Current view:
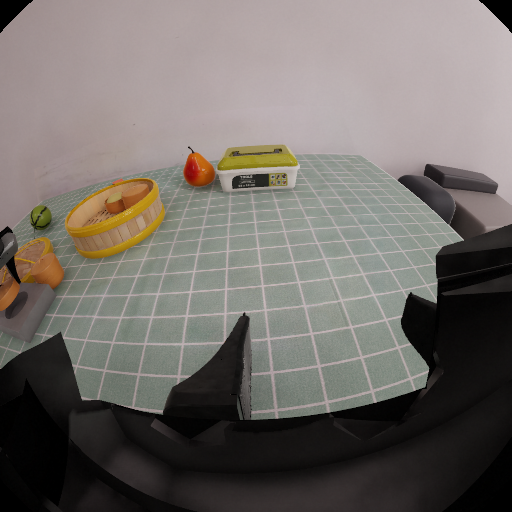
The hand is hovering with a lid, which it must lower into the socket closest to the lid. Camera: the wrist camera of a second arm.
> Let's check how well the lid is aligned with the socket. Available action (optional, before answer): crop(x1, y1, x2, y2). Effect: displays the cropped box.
crop(0, 250, 100, 350)
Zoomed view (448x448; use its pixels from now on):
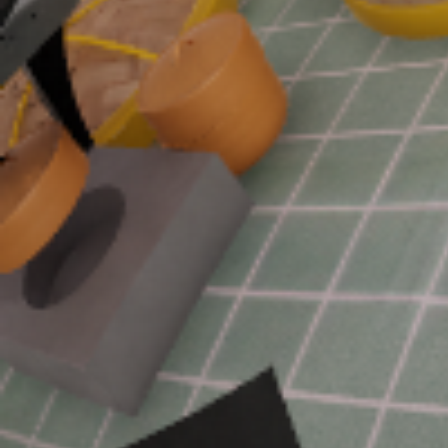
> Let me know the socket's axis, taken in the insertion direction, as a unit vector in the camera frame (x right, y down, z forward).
[0.06, 0.76, 0.64]
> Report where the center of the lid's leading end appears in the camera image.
[38, 211]
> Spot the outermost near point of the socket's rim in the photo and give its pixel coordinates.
[94, 270]
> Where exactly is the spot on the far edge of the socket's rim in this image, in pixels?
[52, 222]
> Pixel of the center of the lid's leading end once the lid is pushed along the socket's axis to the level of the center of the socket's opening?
[67, 245]
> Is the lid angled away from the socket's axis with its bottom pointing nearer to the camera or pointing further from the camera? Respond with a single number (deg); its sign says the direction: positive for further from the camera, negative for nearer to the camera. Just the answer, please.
-3
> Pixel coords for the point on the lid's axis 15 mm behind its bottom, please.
[15, 183]
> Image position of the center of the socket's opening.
[72, 244]
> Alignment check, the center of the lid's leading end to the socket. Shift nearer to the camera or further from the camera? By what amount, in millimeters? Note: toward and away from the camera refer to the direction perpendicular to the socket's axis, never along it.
Can't tell exactly from this view: probably between 11 mm nearer and 8 mm further. A closer look or another angle would help.
